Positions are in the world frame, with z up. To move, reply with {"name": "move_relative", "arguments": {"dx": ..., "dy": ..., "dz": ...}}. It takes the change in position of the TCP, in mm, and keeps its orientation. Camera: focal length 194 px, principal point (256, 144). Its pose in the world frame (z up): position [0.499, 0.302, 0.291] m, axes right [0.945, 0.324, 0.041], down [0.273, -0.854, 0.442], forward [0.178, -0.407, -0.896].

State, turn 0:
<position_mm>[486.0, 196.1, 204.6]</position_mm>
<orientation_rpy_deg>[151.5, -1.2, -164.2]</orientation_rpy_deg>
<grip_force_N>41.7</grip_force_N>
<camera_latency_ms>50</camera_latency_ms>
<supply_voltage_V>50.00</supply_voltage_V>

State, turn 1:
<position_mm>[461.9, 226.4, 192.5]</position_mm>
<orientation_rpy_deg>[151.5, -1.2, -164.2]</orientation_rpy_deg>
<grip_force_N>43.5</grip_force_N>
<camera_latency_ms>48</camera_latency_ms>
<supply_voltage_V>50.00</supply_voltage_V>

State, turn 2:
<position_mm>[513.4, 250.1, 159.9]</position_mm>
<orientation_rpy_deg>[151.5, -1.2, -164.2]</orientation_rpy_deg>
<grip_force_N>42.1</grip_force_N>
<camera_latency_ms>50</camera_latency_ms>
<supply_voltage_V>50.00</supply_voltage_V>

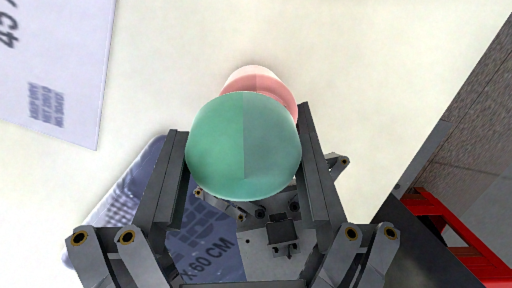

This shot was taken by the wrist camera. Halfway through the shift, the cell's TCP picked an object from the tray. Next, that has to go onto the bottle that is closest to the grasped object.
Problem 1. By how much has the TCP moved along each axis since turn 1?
[51.5, 23.7, -32.6]
